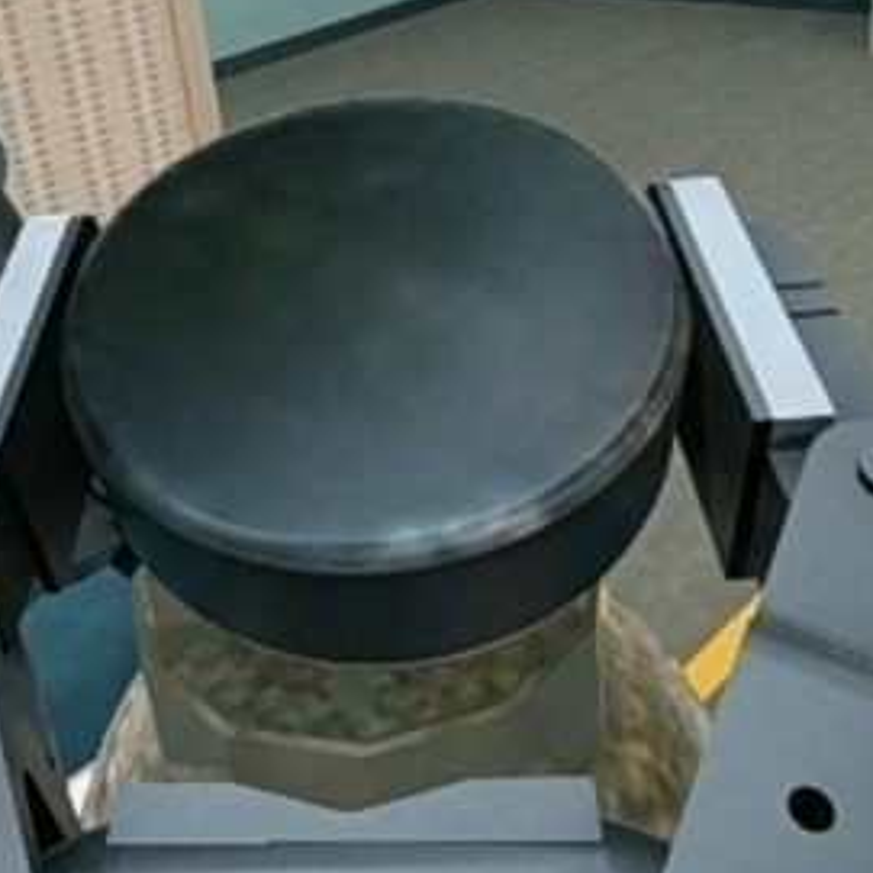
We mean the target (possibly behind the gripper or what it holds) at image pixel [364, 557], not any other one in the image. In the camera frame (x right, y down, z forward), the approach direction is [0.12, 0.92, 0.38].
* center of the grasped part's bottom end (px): [381, 397]
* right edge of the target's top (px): [599, 525]
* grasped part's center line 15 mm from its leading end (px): [370, 311]
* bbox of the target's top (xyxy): [131, 425, 603, 754]
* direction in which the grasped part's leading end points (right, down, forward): [0.11, 0.73, 0.67]
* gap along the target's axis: 22.1 mm
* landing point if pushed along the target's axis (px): [401, 549]
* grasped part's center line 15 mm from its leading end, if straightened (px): [367, 282]
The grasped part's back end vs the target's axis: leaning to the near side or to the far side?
near side
